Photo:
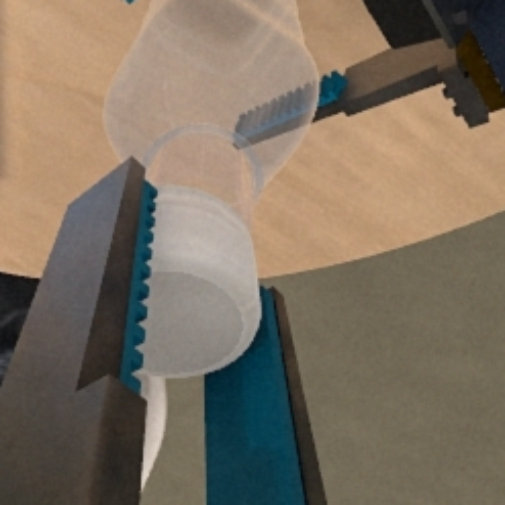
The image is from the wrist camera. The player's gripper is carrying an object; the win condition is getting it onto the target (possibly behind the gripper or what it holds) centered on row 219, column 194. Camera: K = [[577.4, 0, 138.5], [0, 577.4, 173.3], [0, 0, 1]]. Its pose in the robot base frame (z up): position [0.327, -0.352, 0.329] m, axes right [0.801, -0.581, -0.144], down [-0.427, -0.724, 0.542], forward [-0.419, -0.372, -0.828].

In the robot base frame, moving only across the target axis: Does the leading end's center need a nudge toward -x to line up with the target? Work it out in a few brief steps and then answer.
Move to the right ≈ 4.5 mm, along [0.77, -0.63, 0.00]
Move further from the camera ≈ 7.0 mm, along [-0.63, -0.77, 0.00]
x: 4.5 × 0.77 + 7.0 × -0.63 = -0.9 mm
So: yes

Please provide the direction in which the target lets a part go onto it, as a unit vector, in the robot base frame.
[0.00, 0.00, -1.00]

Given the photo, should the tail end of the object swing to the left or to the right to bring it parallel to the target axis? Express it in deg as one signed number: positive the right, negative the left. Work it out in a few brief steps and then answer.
Leading end at [170, 243]
20 mm back along its center line: [167, 318]
If it were straight, that would be at [159, 316]
The difference has a component of 8.0 px to the right
At about 5.67 px/mm, that's 8.0 / 5.67 = 1.4 mm
Its tail end leans asin(1.4 / 20) = 4° that way, so its leading end points to the left
So: -4

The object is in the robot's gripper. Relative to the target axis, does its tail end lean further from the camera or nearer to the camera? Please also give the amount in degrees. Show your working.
Leading end at [170, 243]
20 mm back along its center line: [167, 318]
If it were straight, that would be at [159, 316]
The difference has a component of 0.8 px further from the camera
At about 3.94 px/mm, that's 0.8 / 3.94 = 0.2 mm
Its tail end leans asin(0.2 / 20) = 1° that way, so its leading end points nearer to the camera
So: further, 1°

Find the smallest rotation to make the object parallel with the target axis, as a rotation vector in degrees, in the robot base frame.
[-3, -3, 0]

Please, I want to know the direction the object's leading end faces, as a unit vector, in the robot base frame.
[-0.05, 0.05, -1.00]

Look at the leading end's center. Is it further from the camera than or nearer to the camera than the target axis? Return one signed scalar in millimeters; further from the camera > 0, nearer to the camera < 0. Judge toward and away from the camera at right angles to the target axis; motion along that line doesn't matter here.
-7.0

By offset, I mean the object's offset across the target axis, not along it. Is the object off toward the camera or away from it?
toward

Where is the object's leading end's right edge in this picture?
[247, 250]

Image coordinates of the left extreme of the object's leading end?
[94, 236]

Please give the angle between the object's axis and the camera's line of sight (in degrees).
41°

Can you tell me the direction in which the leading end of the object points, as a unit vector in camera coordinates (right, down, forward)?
[0.07, -0.56, 0.83]

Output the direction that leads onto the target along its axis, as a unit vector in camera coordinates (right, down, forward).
[0.14, -0.54, 0.83]

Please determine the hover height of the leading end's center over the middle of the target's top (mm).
18.4 mm

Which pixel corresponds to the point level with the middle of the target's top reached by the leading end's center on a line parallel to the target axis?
[178, 193]
